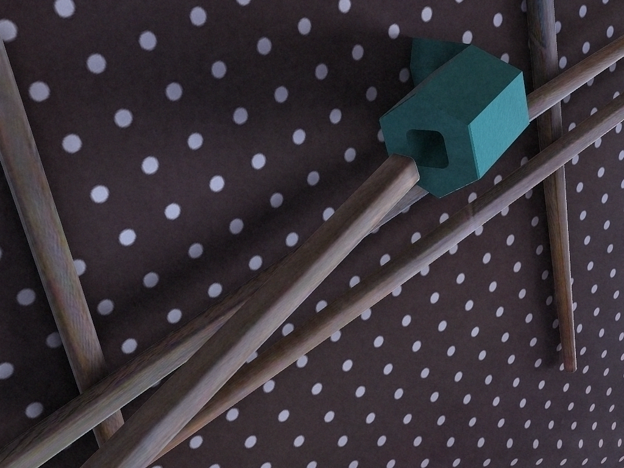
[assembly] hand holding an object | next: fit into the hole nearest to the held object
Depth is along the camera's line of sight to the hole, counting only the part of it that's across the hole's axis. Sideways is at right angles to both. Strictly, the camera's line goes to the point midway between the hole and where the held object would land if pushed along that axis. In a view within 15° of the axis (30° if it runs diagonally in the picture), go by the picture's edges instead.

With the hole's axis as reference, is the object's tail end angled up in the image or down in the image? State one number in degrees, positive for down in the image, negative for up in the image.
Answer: 1
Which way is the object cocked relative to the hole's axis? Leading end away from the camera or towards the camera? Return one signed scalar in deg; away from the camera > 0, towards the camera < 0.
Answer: -10
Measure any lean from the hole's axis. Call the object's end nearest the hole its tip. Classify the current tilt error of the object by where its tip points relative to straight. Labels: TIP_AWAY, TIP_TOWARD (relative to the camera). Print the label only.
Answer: TIP_TOWARD
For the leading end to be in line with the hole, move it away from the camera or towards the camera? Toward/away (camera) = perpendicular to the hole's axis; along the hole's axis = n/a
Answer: Away
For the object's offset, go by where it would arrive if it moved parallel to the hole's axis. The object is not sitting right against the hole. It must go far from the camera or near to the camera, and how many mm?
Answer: Far from the camera, by 3.2 mm.
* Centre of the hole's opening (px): x=427, y=149
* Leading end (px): x=406, y=165
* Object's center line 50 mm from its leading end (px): x=247, y=326
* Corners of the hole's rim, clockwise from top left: x=404, y=128, x=442, y=131, x=450, y=169, x=413, y=165
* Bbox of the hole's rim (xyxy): [404, 128, 450, 169]
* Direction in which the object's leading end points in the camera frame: [0.65, -0.65, 0.40]
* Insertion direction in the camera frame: [0.61, -0.57, 0.56]
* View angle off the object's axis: 57°
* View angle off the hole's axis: 45°
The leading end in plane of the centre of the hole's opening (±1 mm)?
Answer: No
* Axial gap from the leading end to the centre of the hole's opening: 11.1 mm
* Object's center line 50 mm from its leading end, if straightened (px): x=256, y=311
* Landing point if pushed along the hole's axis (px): x=433, y=140
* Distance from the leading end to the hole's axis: 3.3 mm
